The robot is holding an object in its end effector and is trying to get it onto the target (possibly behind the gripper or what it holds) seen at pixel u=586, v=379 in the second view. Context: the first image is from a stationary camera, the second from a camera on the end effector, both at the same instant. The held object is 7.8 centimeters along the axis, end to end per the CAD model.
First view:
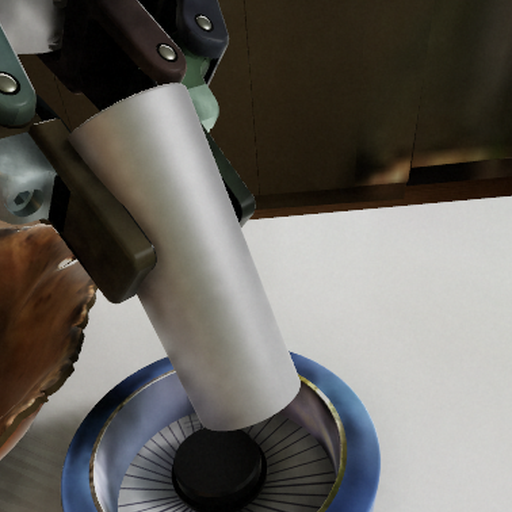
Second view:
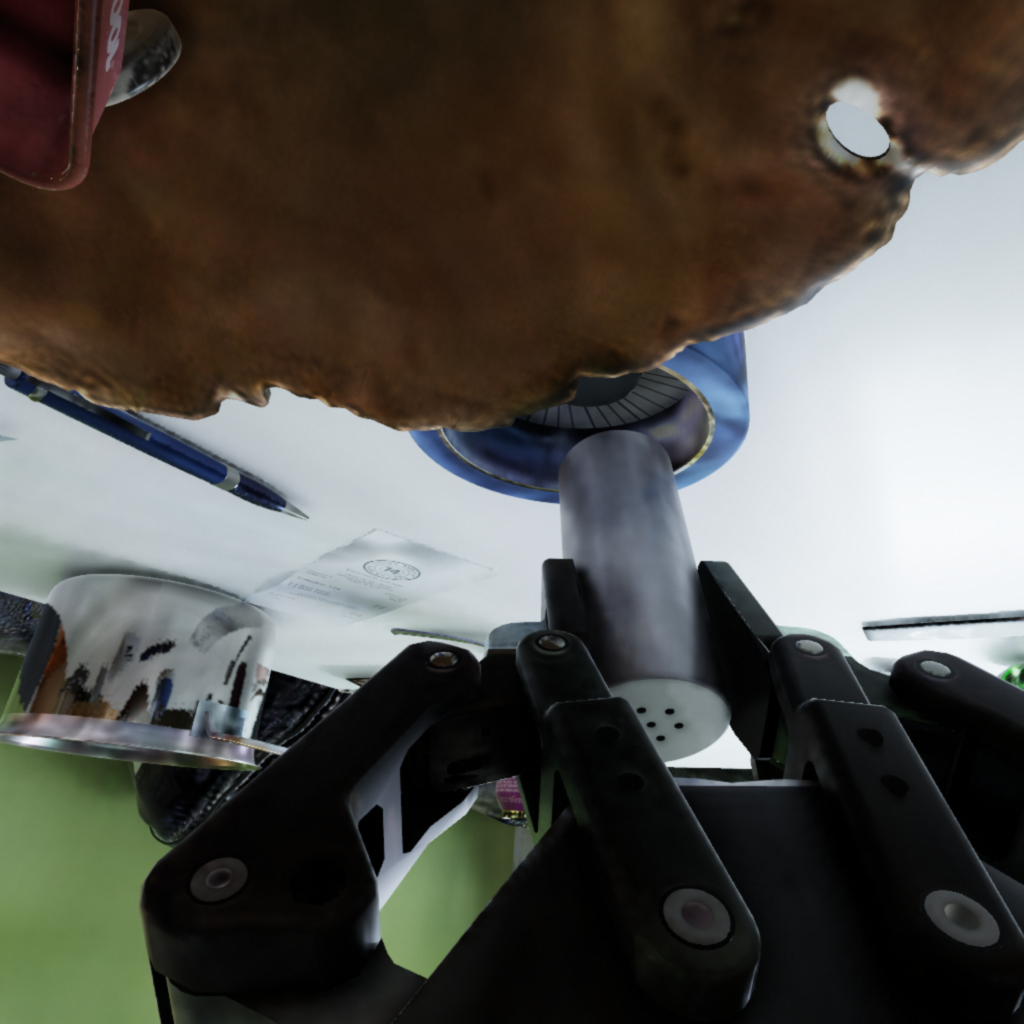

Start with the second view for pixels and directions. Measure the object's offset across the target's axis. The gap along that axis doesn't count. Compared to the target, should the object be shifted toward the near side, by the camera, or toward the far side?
Toward the near side, 10 mm.
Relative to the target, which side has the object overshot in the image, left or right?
Right
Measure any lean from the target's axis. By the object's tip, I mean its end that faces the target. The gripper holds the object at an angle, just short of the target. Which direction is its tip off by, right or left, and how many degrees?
Left, 6 degrees
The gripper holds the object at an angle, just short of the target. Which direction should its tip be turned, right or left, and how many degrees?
Right, 6 degrees
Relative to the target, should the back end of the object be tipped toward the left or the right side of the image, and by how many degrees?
Toward the left side, 6 degrees
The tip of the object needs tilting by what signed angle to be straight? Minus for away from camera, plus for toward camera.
+24°
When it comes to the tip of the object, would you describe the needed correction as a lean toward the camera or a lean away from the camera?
Toward
